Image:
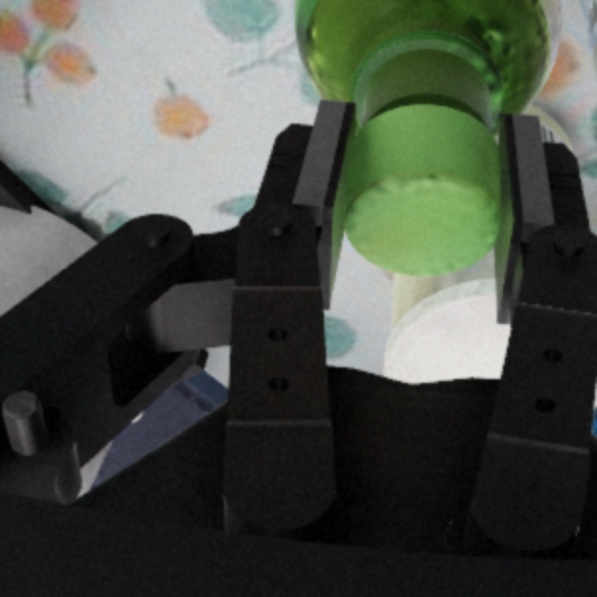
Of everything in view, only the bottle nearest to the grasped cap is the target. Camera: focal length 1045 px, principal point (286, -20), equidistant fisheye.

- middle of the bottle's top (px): (426, 150)
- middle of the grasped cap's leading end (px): (424, 160)
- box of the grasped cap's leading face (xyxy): [348, 103, 500, 211]
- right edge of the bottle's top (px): (493, 151)
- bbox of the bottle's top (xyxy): [359, 93, 493, 203]
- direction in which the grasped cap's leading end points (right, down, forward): [0.11, -0.58, 0.81]
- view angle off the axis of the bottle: 35 degrees
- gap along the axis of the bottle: 2.6 mm
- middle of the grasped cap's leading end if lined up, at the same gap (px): (426, 158)
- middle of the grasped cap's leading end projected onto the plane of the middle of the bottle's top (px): (424, 152)
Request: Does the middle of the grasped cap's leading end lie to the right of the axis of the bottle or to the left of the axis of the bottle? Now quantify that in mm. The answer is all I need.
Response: left, 0.4 mm
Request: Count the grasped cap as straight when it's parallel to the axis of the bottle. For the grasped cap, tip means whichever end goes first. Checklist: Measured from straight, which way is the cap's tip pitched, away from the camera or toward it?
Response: The tip is pitched 10° toward the camera.
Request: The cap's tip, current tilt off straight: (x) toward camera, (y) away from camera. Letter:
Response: x
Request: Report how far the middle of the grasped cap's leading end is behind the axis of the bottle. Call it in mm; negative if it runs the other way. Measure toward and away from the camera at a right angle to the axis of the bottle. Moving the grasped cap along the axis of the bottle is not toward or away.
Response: 0.5
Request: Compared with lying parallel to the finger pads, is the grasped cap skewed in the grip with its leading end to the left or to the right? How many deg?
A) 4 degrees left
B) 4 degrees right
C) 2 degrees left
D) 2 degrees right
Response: C
